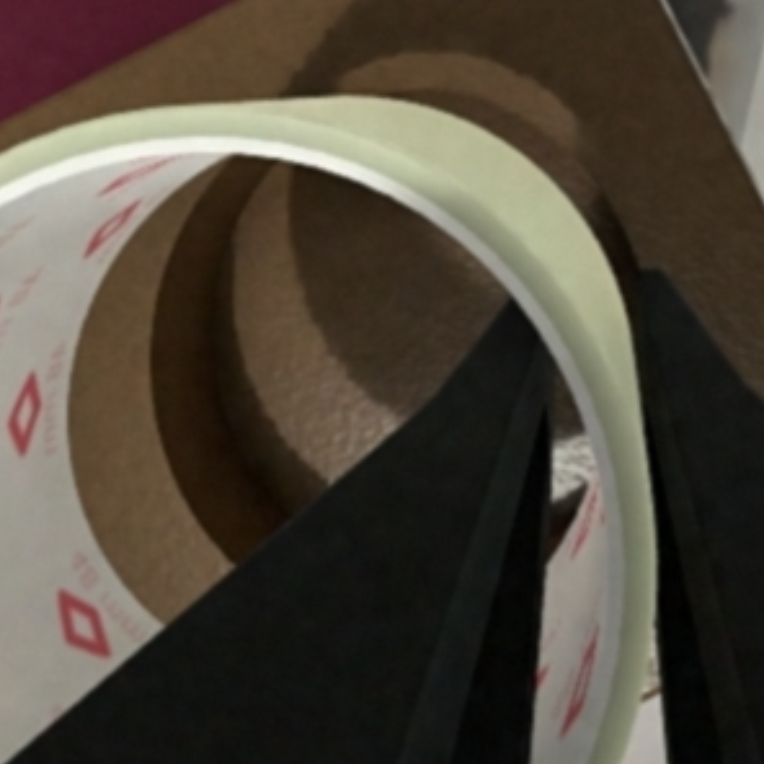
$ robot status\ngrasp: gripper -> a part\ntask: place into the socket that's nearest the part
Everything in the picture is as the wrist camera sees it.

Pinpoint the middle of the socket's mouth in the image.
(392, 346)

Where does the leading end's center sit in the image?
(340, 393)

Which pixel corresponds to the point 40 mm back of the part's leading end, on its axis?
(220, 537)

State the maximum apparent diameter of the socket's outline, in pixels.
548 px

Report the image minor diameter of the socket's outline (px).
500 px

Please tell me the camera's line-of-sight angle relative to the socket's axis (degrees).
25.2°

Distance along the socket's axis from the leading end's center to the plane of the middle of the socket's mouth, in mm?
24.6 mm

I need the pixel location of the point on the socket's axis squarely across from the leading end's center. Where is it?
(326, 391)

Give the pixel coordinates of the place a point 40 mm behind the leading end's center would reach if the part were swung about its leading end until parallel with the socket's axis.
(159, 521)

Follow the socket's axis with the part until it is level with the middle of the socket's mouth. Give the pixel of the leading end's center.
(404, 348)

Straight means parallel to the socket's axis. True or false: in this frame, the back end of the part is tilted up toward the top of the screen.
False

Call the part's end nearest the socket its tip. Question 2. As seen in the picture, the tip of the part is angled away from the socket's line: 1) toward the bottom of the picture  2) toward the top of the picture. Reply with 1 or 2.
2

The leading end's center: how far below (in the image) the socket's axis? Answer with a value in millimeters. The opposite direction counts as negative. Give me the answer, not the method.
0.3

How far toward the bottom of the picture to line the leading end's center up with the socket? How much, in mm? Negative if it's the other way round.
-0.3

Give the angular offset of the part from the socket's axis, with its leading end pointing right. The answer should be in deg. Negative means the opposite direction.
-9.0

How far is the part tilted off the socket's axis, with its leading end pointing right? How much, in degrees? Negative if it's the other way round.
-9.0
